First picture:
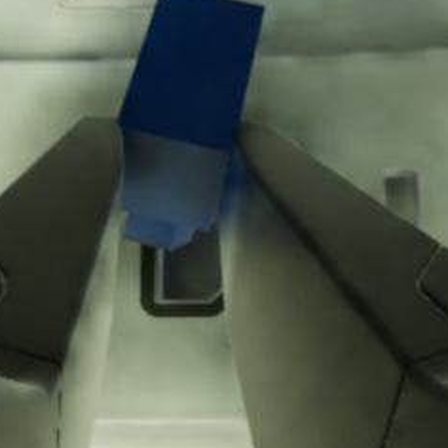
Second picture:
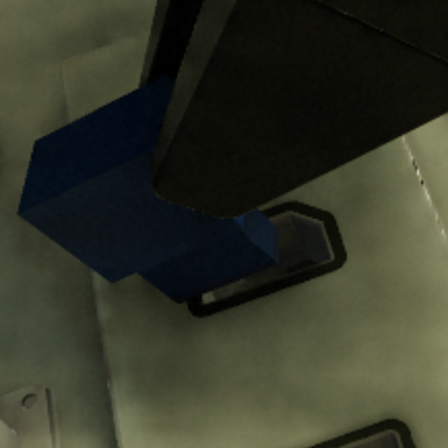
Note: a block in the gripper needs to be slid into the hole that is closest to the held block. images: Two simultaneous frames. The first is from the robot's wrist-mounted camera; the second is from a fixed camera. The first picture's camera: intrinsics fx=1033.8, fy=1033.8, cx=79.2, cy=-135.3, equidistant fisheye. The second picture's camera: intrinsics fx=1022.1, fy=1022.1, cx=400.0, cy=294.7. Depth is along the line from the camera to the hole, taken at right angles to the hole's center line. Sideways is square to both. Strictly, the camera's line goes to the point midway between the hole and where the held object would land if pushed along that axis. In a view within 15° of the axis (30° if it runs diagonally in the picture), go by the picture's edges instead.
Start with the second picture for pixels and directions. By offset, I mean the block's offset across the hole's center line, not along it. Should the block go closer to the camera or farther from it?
Farther
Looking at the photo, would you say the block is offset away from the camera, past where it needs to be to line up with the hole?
No
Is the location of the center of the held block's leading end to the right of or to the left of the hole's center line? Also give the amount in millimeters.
left, 4.3 mm
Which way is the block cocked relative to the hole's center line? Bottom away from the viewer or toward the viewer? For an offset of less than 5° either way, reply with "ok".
toward
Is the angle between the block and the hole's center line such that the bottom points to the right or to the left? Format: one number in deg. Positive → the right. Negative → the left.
16
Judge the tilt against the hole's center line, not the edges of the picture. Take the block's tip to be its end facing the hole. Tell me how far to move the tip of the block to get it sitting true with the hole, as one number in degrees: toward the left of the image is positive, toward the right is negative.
16°
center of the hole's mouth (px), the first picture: (198, 229)
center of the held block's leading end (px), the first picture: (170, 193)
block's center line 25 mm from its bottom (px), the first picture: (193, 69)
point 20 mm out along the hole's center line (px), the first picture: (196, 191)
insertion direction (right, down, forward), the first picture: [0.12, 0.53, 0.84]
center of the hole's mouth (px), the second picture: (259, 252)
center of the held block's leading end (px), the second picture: (228, 261)
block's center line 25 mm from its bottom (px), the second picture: (98, 150)
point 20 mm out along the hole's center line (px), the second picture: (213, 162)
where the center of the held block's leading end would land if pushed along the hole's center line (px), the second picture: (239, 280)
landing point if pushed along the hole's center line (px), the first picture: (172, 201)
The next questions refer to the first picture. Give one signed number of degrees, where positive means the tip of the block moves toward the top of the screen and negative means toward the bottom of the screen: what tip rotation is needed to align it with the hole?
18
